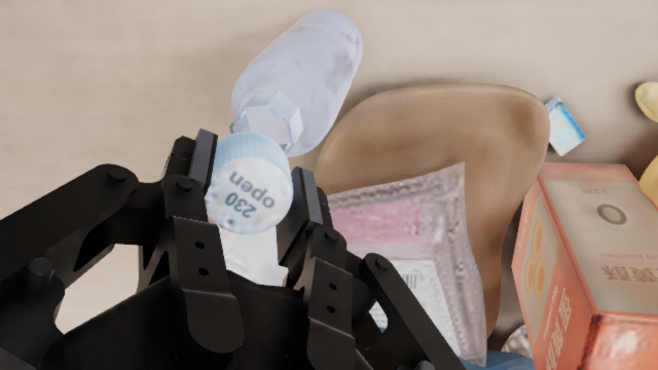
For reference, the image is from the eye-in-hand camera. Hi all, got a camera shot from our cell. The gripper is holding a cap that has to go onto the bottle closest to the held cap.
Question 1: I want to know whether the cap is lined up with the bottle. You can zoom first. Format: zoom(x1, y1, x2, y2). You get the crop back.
zoom(160, 70, 320, 230)
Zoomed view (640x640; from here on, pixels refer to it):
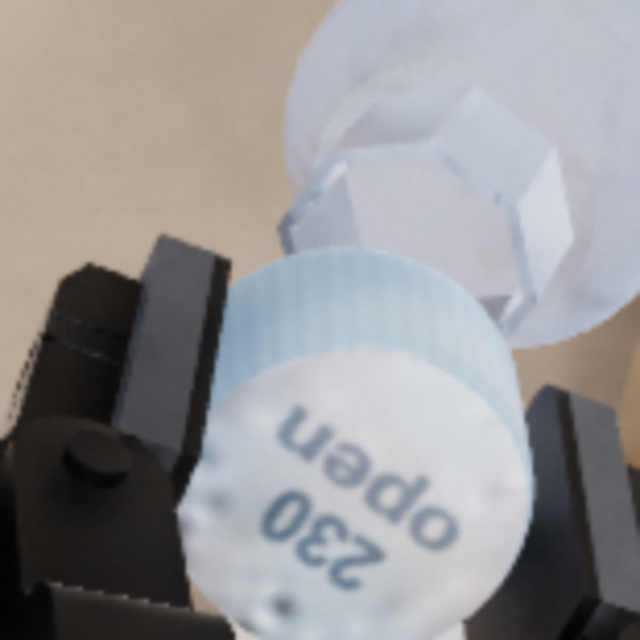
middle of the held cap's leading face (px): (345, 404)
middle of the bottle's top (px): (406, 264)
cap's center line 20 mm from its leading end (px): (352, 498)
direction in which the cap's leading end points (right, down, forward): [-0.17, -0.44, 0.88]
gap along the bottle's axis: 20.6 mm
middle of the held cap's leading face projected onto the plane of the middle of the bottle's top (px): (404, 319)
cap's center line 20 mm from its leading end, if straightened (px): (277, 503)

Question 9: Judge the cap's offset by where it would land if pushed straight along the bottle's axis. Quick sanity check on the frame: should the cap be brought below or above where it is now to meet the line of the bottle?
Above

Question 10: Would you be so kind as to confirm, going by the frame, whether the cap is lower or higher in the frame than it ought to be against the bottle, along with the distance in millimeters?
Lower, 6.4 mm

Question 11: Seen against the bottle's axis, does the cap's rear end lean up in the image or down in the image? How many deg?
up, 1°
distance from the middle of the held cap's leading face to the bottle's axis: 6.5 mm
